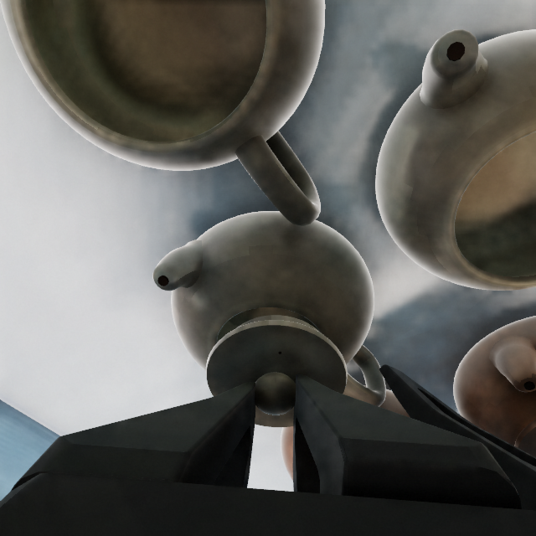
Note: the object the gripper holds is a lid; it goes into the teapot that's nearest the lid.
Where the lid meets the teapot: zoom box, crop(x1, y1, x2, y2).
crop(140, 200, 380, 440)
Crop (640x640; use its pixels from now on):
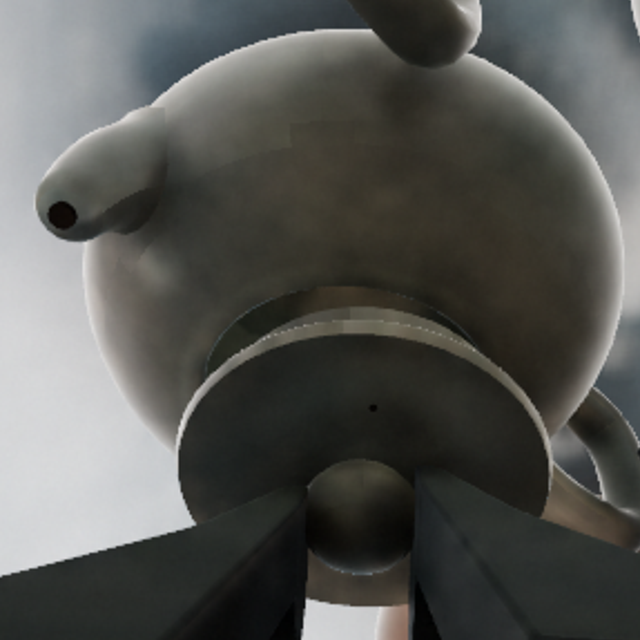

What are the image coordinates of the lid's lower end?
(364, 420)

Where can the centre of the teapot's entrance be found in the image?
(346, 401)

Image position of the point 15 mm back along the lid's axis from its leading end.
(360, 511)

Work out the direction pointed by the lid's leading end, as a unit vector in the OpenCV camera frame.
[0.05, -0.49, 0.87]

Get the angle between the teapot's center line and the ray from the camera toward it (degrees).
47

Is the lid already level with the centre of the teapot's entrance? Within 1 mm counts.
No

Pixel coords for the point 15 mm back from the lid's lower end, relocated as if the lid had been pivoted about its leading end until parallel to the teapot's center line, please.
(361, 519)

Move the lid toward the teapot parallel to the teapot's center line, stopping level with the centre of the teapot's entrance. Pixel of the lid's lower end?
(366, 372)

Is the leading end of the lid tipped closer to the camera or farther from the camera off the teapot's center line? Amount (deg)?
5° farther

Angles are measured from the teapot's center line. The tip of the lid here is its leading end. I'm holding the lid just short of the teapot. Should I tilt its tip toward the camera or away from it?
Toward the camera.

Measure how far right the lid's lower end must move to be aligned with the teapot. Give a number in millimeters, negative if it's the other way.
-2.5

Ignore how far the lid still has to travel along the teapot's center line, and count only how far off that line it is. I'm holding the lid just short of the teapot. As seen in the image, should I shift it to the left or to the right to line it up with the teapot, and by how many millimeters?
To the left, 2.5 mm

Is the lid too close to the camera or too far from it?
Too close

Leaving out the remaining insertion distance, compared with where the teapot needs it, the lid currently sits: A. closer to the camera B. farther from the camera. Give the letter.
A
